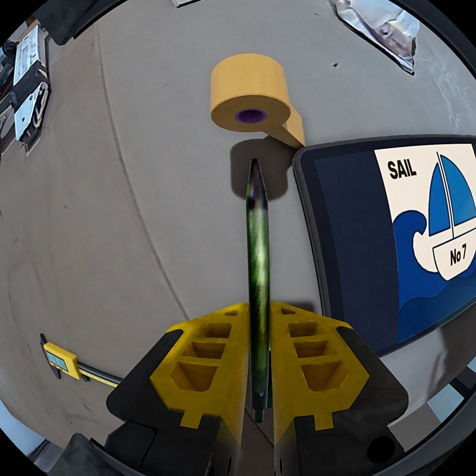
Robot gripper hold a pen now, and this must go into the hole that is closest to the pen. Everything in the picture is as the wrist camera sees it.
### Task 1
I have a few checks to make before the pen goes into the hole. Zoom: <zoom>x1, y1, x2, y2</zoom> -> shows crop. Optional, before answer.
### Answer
<zoom>190, 70, 360, 240</zoom>
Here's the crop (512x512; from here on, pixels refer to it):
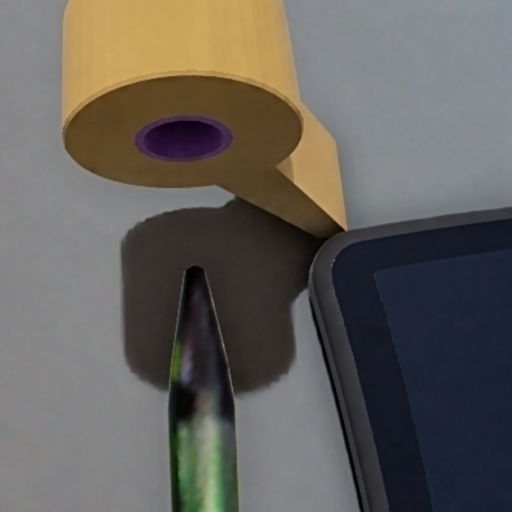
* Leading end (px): [194, 264]
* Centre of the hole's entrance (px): [183, 140]
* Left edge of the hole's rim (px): [142, 142]
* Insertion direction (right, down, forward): [-0.04, -1.00, -0.06]
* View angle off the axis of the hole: 61°
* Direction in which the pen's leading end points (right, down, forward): [-0.04, -1.00, -0.06]
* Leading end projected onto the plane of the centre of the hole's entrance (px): [186, 149]
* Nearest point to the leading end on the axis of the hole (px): [191, 257]

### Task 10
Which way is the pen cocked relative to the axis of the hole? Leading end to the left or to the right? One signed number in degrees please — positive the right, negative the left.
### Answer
0

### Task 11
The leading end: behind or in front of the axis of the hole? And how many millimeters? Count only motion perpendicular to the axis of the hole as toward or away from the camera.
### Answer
Behind, 3 mm

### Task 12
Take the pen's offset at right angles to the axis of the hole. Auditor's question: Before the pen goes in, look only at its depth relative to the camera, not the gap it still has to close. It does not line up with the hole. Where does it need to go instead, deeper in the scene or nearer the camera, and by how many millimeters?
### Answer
Nearer the camera, 3 mm
